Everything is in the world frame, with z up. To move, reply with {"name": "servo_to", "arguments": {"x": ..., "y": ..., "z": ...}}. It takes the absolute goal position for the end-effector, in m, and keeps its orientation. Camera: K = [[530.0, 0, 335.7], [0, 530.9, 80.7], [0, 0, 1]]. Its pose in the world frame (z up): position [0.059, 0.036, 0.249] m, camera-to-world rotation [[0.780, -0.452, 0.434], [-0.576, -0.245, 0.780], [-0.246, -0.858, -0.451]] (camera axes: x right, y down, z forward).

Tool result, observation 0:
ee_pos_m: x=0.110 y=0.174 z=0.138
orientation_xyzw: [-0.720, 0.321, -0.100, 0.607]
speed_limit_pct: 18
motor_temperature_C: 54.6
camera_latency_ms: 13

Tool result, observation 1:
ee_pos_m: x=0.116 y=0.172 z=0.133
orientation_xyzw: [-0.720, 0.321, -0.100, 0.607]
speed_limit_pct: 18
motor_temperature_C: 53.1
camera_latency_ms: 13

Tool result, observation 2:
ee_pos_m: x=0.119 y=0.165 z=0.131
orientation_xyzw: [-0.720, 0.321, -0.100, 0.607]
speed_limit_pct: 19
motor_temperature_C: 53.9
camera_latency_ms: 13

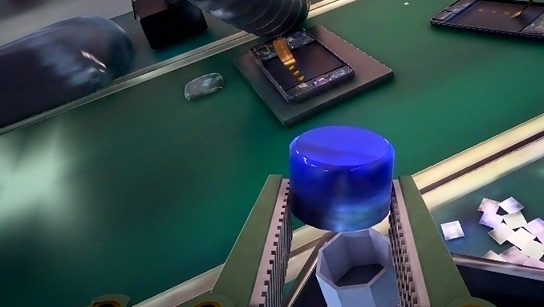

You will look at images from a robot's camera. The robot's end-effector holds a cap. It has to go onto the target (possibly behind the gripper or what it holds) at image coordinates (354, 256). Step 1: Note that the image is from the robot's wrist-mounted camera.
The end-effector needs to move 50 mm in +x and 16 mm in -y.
{"name": "servo_to", "arguments": {"x": 0.169, "y": 0.149, "z": 0.131}}
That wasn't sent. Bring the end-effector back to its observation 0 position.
{"name": "servo_to", "arguments": {"x": 0.110, "y": 0.174, "z": 0.138}}
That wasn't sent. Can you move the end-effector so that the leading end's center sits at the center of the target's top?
{"name": "servo_to", "arguments": {"x": 0.116, "y": 0.161, "z": 0.110}}
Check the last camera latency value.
13 ms
